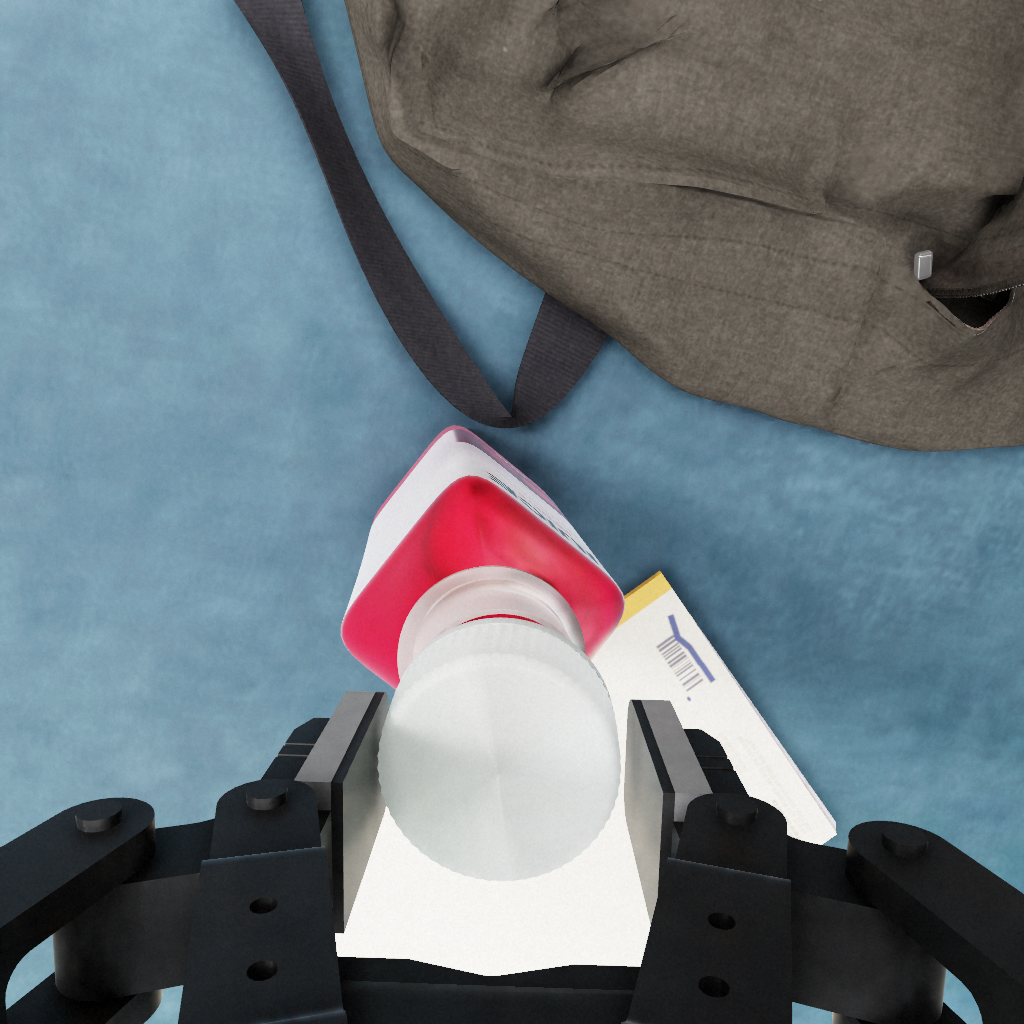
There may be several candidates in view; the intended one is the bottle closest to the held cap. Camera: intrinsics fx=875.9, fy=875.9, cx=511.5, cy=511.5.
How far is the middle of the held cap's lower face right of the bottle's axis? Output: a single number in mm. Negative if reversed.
-0.6
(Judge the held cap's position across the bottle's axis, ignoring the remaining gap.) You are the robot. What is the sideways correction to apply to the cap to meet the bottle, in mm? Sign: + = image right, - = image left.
+0.6 mm
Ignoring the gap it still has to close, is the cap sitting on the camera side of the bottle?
No
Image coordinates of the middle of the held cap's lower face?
(503, 724)
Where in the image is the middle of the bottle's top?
(500, 694)
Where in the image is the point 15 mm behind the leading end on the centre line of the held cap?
(500, 763)
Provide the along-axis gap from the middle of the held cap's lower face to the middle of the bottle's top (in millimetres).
9.7 mm
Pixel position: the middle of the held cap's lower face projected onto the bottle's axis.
(504, 715)
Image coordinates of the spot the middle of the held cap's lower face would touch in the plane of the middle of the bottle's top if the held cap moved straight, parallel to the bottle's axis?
(498, 703)
